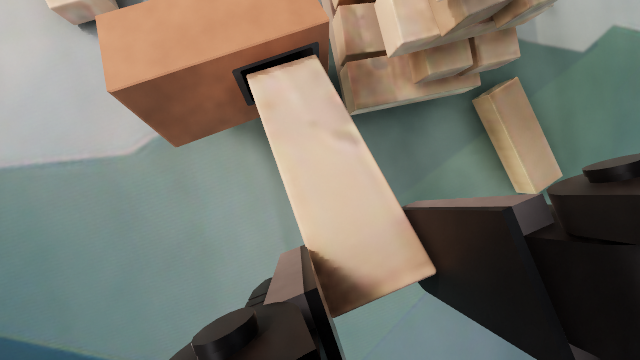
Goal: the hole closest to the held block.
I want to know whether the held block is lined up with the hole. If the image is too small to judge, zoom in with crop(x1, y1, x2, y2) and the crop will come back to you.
crop(150, 0, 510, 360)
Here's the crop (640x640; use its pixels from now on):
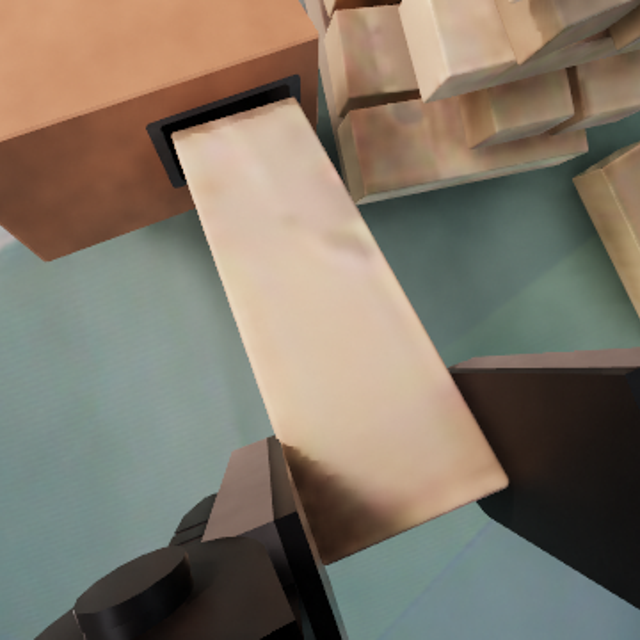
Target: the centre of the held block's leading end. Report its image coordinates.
(240,143)
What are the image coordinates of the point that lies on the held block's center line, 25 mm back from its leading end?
(281,236)
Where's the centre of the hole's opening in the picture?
(232,135)
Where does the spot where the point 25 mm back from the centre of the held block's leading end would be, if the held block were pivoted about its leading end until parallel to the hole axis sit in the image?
(287,242)
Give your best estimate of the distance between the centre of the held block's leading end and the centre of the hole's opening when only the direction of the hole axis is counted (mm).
2.7 mm
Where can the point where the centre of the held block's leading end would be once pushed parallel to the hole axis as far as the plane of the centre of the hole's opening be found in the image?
(235,133)
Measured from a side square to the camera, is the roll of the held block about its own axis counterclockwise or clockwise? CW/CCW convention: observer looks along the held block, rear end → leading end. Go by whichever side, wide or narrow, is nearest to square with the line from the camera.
clockwise
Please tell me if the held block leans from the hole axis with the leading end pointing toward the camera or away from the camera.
away
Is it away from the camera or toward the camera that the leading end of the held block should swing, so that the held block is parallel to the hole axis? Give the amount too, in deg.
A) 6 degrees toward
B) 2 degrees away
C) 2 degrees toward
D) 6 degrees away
A
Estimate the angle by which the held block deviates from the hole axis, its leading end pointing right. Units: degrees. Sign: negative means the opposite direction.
1
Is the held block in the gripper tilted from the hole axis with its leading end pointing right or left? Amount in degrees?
right, 1 degree
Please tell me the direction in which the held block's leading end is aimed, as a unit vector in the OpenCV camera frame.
[-0.36, -0.84, 0.42]
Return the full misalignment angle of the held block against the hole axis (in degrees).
6 degrees
